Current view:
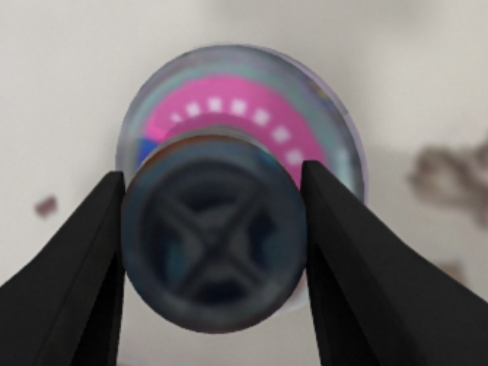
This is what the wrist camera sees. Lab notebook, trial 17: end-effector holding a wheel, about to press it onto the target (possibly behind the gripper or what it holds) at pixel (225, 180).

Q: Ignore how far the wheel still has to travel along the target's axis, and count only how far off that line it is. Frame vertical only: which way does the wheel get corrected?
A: Toward the top
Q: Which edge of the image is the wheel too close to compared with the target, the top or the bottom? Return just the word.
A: bottom
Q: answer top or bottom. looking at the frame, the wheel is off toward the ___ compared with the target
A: bottom
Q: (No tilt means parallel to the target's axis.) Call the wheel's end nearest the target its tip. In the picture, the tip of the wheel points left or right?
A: left
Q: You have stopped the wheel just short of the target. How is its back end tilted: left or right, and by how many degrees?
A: Right, 24°
